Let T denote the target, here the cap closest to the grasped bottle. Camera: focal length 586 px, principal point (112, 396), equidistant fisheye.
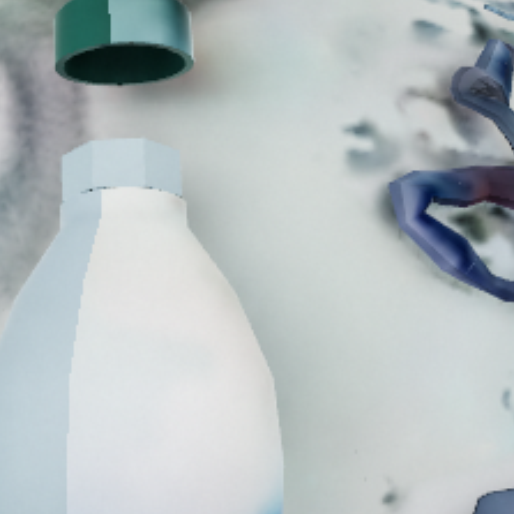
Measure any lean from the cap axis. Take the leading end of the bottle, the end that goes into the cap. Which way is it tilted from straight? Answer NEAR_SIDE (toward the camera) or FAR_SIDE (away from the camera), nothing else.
FAR_SIDE
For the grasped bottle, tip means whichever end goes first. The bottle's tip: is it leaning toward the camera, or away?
away
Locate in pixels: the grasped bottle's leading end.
(121, 161)
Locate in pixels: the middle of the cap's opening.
(124, 66)
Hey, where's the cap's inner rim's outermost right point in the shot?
(186, 65)
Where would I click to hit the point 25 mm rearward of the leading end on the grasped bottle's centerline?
(124, 262)
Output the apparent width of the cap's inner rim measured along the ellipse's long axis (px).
122
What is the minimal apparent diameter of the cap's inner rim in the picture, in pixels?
39
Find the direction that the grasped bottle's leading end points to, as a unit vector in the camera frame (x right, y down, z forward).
[-0.02, -1.00, -0.02]
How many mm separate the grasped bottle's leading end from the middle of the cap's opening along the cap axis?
25.3 mm
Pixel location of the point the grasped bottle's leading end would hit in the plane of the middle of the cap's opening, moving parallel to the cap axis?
(117, 62)
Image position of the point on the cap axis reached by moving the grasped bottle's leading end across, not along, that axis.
(129, 163)
